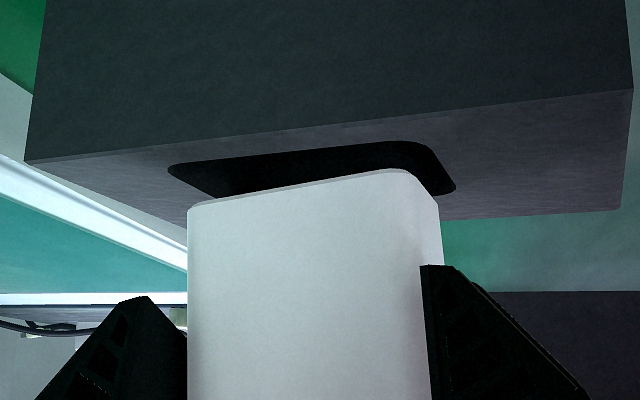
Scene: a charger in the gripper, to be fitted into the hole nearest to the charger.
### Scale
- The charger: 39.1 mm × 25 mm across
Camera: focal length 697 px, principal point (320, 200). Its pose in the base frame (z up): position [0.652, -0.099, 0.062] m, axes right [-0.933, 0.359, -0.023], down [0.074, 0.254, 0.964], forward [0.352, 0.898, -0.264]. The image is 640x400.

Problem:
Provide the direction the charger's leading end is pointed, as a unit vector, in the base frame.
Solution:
[0.09, 0.01, -1.00]
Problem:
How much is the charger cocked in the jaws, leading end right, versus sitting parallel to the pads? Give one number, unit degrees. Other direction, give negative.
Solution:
0.2
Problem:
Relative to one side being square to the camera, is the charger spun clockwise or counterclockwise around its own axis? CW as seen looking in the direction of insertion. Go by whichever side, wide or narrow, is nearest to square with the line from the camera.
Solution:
counterclockwise
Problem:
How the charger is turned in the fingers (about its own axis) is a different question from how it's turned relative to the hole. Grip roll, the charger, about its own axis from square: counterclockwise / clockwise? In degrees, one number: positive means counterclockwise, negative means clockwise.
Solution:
6.7
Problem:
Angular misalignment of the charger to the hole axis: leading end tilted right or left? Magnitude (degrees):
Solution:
4.6° left
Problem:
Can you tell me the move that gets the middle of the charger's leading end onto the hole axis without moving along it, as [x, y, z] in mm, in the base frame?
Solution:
[0.0, 0.0, 0.0]
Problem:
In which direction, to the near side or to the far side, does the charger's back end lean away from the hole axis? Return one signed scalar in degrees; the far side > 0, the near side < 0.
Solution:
-2.2
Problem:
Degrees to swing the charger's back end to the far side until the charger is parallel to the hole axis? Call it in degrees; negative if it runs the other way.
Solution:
2.2
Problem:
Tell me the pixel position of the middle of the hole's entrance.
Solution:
(315, 180)
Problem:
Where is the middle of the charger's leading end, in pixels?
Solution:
(314, 203)
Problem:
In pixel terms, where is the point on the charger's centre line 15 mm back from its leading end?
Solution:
(319, 290)
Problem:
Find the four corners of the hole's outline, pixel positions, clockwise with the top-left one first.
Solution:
(153, 166), (423, 137), (461, 194), (240, 211)
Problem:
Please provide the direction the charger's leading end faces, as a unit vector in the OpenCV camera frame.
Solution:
[-0.06, -0.95, 0.30]
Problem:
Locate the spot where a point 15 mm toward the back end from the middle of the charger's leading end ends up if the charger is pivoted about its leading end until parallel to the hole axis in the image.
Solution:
(312, 291)
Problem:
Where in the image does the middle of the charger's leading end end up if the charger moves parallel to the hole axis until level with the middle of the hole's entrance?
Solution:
(315, 180)
